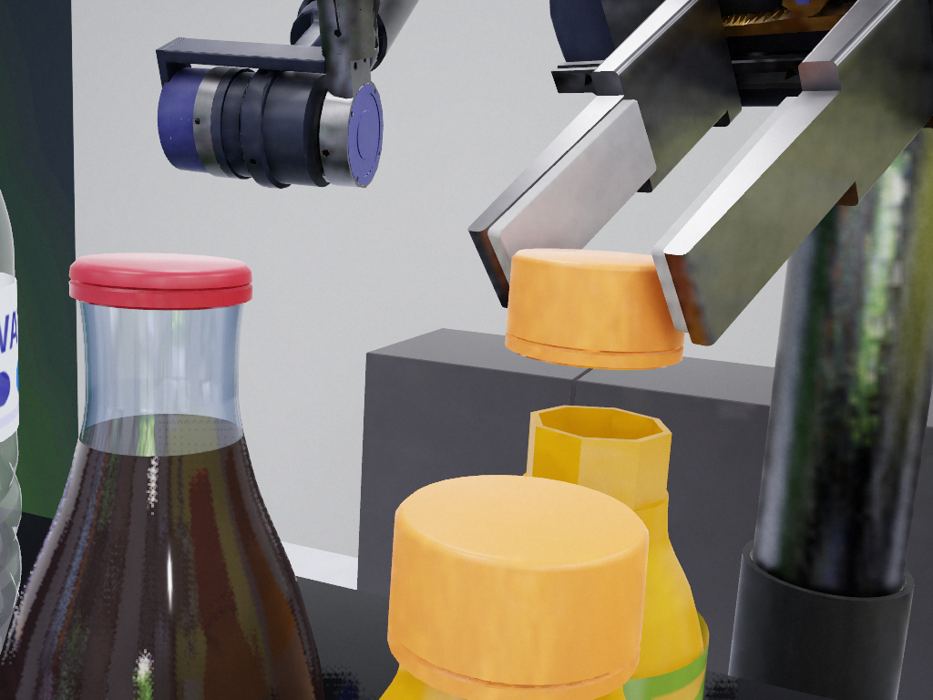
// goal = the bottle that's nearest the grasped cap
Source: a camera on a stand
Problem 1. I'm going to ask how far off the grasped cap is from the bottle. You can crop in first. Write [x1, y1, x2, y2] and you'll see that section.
[420, 240, 740, 560]
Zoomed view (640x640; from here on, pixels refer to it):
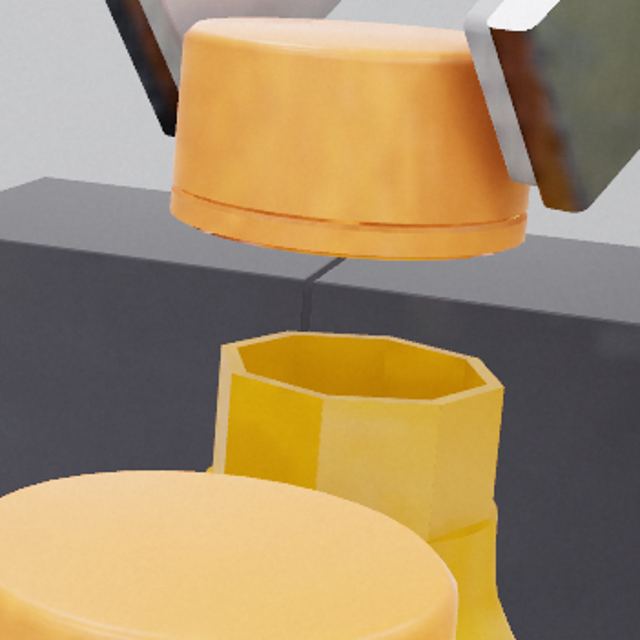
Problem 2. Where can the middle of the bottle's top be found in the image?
[358, 365]
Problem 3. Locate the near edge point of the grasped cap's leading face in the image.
[341, 259]
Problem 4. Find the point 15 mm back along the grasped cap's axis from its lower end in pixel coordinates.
[358, 63]
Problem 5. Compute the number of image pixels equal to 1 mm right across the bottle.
10.7
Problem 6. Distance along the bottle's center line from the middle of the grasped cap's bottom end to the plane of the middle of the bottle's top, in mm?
14 mm
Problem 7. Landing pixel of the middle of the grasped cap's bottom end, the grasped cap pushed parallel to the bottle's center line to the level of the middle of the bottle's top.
[333, 368]
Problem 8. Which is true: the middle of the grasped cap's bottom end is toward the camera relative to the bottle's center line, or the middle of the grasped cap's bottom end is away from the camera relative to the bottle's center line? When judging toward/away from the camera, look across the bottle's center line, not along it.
toward
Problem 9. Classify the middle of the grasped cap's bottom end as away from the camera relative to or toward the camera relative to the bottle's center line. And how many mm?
toward, 2 mm
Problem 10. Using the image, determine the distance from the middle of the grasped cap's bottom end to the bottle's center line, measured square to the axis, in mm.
3 mm
